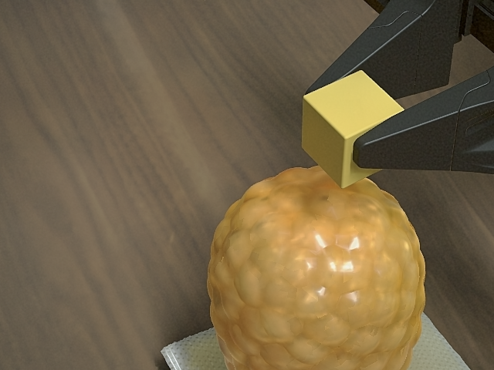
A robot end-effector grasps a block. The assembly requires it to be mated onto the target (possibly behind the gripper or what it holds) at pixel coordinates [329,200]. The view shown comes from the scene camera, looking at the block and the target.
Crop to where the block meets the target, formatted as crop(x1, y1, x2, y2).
crop(270, 40, 460, 230)
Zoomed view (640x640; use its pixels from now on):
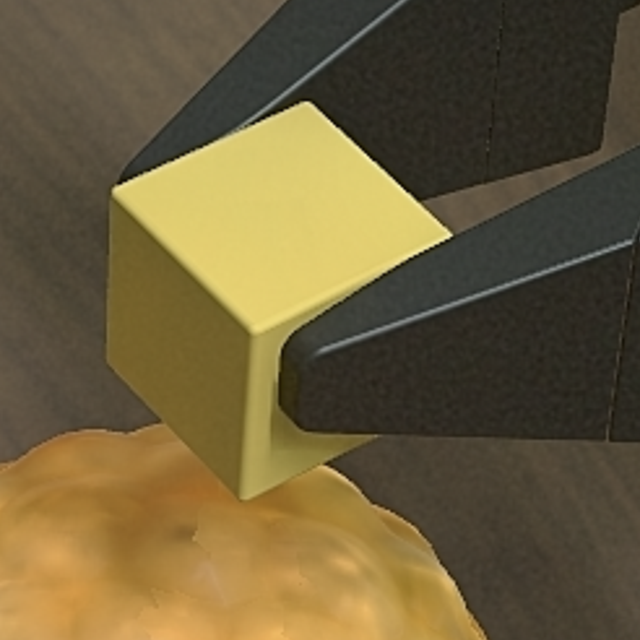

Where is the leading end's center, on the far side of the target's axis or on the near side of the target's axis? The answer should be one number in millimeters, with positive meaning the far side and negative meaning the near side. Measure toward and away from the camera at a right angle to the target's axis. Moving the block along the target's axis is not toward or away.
2.0

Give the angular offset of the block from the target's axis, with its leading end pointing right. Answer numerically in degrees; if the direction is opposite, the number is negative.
-1
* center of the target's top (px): (198, 539)
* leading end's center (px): (268, 386)
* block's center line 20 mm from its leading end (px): (278, 244)
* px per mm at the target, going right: 9.4
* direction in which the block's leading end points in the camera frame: [0.01, 0.69, 0.73]
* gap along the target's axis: 22.2 mm
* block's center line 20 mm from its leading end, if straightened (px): (276, 248)
